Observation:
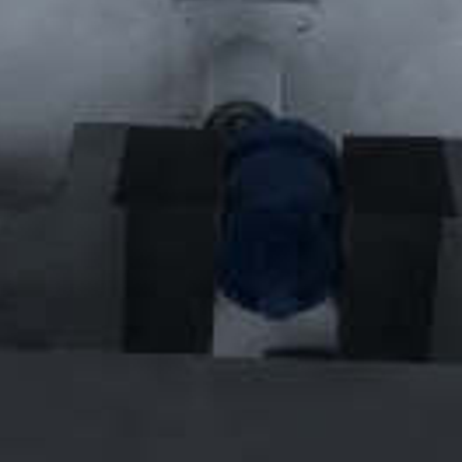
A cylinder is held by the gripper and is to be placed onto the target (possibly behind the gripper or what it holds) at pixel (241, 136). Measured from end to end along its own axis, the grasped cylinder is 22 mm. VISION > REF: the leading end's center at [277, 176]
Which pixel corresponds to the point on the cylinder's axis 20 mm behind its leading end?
[276, 291]
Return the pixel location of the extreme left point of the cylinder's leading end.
[208, 175]
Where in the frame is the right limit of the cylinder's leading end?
[345, 177]
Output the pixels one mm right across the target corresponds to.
9.3
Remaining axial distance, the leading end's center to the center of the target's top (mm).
4.8 mm
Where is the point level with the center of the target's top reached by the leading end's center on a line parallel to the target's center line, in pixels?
[277, 151]
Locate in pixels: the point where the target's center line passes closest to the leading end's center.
[240, 160]
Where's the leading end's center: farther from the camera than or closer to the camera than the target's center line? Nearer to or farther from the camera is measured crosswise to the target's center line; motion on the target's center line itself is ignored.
Farther
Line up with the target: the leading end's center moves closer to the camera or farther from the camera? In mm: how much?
Closer, 1.9 mm
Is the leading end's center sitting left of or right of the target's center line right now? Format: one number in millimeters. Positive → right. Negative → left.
3.9
